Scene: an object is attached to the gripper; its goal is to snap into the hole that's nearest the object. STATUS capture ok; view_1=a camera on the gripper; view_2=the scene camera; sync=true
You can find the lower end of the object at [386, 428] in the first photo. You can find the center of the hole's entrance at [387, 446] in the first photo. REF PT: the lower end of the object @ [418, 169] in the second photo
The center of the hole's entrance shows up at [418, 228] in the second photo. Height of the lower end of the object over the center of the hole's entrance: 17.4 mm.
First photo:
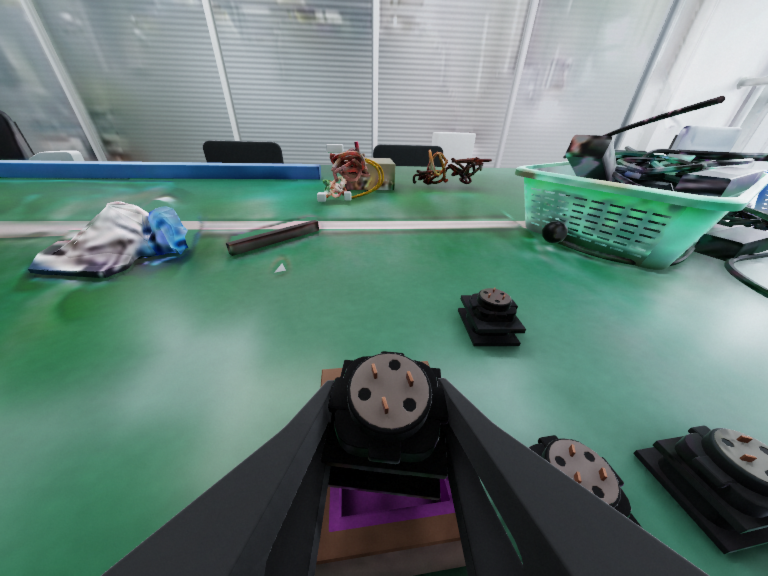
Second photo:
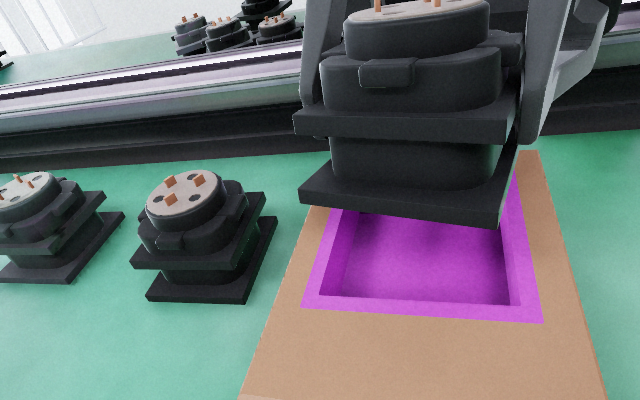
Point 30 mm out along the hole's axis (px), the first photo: [390, 406]
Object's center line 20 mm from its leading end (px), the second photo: [415, 85]
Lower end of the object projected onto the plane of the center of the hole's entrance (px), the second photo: [423, 223]
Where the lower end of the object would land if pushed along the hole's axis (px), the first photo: [385, 450]

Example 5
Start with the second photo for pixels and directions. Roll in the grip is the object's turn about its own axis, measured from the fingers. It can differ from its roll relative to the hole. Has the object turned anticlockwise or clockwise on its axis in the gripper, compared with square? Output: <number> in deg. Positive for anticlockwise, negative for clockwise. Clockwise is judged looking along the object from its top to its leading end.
-7

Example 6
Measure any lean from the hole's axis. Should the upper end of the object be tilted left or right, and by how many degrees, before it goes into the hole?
Left, 3 degrees

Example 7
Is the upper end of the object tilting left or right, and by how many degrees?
Right, 3 degrees

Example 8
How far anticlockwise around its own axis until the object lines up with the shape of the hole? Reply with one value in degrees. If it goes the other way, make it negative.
13

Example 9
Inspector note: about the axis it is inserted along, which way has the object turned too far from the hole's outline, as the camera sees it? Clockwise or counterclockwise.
clockwise

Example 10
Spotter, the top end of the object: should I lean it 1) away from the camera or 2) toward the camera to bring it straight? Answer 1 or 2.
2

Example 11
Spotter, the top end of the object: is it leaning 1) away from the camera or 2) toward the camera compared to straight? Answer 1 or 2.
1

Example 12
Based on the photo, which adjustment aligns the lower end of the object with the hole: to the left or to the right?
Left

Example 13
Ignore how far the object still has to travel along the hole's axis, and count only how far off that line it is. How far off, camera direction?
1.5 mm too far from the camera.

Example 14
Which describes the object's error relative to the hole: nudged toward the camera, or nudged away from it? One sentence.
It's nudged away from the camera.
